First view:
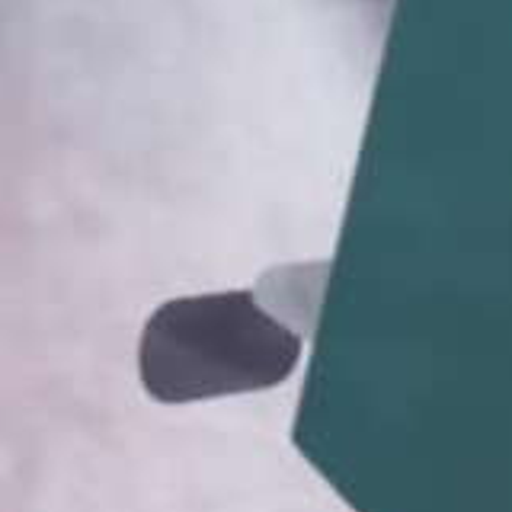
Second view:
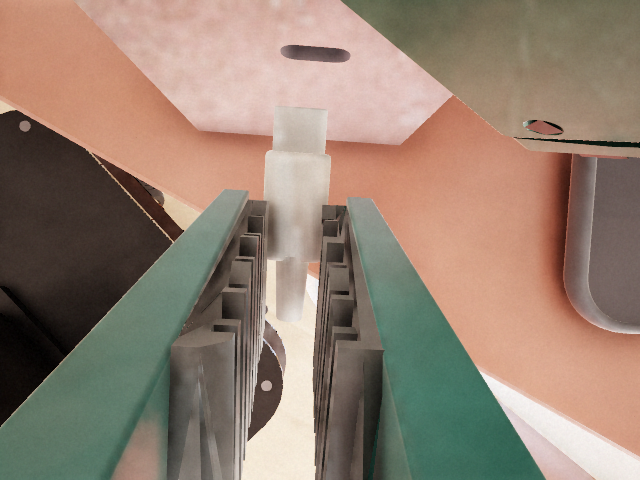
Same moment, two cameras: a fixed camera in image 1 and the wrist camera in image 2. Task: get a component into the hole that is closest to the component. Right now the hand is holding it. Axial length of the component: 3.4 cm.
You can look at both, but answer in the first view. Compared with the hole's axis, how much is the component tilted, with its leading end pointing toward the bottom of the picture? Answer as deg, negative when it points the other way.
-11

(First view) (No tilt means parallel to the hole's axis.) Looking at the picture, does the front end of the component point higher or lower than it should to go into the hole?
higher

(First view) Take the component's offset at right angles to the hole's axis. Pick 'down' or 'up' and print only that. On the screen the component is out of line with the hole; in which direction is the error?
up

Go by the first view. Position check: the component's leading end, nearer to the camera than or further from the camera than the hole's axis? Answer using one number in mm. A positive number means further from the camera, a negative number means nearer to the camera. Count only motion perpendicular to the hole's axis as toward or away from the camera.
-4

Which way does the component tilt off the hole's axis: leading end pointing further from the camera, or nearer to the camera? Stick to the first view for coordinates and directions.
nearer

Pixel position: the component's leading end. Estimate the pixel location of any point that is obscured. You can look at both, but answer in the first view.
(317, 278)

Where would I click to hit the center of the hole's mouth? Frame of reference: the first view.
(223, 344)

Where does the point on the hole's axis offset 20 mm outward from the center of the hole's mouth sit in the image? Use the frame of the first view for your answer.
(467, 447)

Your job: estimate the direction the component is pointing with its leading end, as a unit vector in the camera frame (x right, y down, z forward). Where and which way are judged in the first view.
[-0.43, -0.38, 0.82]

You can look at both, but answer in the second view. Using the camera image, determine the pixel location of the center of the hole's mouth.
(315, 54)

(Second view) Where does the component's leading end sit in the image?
(301, 107)

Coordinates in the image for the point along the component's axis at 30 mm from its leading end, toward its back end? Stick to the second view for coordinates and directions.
(290, 293)

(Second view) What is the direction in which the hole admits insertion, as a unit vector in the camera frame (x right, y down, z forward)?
[0.07, -1.00, 0.00]

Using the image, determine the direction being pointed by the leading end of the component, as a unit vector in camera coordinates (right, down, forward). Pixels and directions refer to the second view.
[0.07, -0.98, -0.21]

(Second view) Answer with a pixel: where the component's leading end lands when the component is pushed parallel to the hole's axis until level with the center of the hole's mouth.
(305, 37)

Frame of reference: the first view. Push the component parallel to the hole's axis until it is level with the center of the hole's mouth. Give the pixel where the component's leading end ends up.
(201, 243)

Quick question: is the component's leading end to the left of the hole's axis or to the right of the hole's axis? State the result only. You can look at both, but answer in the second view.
left

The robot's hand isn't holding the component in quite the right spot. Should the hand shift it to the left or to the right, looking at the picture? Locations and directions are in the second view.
It should shift it to the right.

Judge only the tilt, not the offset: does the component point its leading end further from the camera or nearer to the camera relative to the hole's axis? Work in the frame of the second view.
nearer
